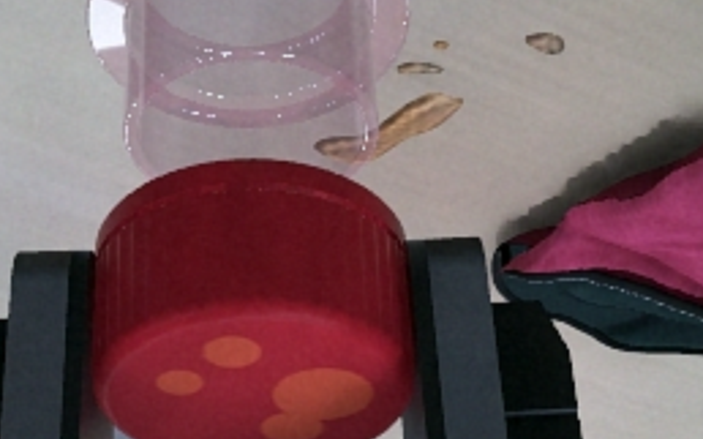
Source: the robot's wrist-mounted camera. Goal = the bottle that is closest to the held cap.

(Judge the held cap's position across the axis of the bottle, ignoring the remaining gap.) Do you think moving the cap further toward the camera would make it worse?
No
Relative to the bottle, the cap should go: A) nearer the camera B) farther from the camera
A
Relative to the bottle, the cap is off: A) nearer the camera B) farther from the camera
B
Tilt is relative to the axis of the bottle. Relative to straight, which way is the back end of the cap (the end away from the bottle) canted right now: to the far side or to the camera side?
Camera side
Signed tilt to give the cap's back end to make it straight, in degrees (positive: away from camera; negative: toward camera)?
+2°
